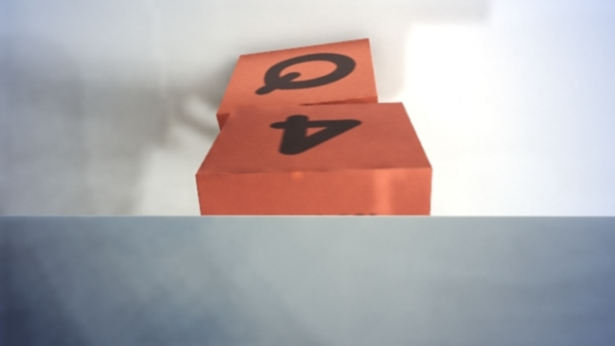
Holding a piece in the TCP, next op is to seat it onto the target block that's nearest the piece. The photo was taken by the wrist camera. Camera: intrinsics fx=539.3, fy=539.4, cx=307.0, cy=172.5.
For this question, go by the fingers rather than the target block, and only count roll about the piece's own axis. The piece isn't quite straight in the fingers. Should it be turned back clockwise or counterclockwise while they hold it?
It should be turned back clockwise, 2 degrees.
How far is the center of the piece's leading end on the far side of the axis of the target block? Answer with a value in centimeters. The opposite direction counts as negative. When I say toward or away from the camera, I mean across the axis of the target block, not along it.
-0.2
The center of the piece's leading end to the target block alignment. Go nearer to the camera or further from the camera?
Further
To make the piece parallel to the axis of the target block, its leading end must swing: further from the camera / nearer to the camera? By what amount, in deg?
Nearer, 10 degrees
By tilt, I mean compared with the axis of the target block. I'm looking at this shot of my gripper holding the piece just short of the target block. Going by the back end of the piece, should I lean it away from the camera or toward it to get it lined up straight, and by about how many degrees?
Away from the camera, 10°
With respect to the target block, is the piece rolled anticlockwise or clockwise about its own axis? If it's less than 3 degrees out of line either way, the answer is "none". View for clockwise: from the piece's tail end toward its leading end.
Clockwise
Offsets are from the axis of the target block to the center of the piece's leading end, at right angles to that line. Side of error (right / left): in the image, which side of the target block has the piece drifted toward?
Right
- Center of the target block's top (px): [307, 172]
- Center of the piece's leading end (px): [320, 182]
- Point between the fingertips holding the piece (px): [319, 205]
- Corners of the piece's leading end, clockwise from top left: [232, 107], [402, 101], [399, 249], [247, 252]
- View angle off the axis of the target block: 34 degrees
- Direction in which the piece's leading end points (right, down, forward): [0.04, -0.39, 0.92]
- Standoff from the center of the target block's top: 0.8 cm
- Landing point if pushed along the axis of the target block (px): [320, 167]
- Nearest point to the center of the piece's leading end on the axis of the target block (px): [306, 187]
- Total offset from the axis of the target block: 0.5 cm
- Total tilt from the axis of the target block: 10 degrees
